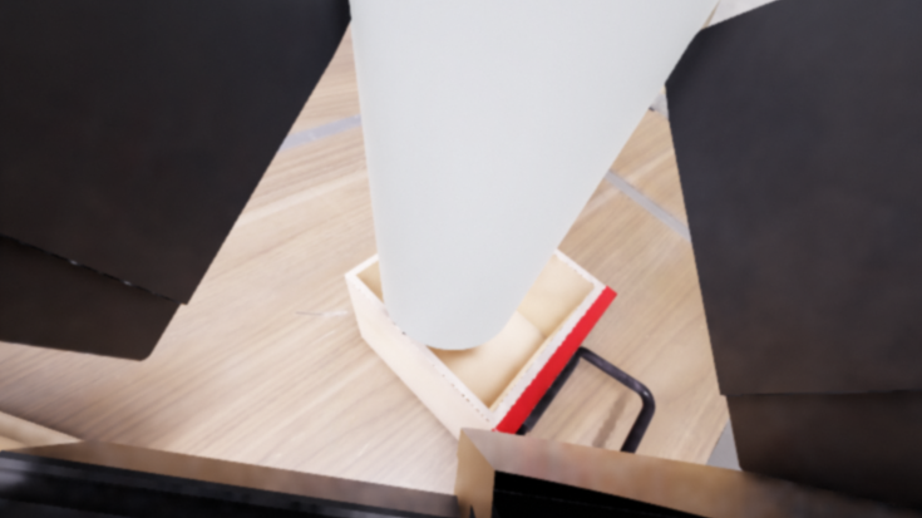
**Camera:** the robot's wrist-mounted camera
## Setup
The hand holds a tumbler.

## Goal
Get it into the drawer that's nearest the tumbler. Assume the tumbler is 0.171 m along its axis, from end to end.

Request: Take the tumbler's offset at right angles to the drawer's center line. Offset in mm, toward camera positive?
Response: 16.0 mm

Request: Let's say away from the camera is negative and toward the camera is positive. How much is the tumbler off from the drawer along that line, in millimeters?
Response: +16.0 mm

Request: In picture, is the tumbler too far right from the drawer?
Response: No

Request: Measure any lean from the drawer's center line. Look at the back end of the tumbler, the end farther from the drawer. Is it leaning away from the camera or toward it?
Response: Away

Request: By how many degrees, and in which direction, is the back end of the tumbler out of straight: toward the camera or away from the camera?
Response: 6°, away from the camera

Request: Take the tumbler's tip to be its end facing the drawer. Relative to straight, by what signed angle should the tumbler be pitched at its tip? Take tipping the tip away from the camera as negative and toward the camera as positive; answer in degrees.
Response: -6°
